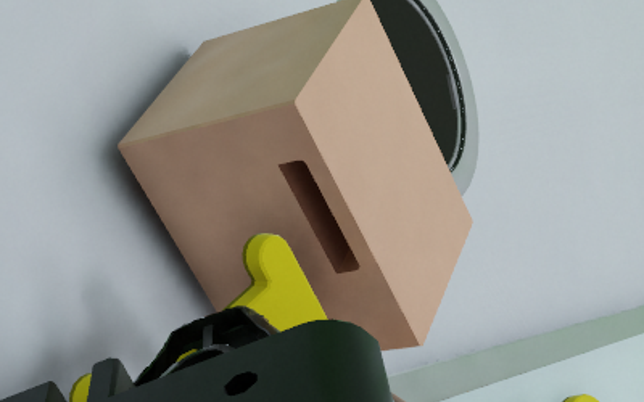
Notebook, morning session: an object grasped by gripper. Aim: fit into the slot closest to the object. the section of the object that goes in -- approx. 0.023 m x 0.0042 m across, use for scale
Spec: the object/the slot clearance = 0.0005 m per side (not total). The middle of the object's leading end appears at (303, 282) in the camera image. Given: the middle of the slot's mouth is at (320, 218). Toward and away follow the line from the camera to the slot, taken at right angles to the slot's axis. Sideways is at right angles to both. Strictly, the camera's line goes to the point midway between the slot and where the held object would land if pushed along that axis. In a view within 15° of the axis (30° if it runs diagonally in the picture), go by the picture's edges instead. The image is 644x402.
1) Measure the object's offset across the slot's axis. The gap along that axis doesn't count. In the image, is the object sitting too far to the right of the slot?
Yes
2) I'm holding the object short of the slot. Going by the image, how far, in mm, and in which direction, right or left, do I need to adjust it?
2.8 mm, left
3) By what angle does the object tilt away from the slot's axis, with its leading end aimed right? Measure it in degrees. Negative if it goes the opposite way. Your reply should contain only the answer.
16
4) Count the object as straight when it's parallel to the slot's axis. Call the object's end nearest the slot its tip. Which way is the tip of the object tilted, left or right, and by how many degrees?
Right, 16 degrees
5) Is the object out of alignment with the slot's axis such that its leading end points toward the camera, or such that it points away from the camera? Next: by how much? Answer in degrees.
13 deg toward
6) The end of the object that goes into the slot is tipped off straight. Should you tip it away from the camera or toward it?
away
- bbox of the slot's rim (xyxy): [277, 158, 361, 273]
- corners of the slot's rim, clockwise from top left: (277, 164), (303, 158), (361, 269), (336, 273)
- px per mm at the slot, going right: 5.8
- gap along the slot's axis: 14.9 mm
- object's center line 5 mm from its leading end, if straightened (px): (293, 301)
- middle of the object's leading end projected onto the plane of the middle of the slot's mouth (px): (333, 228)
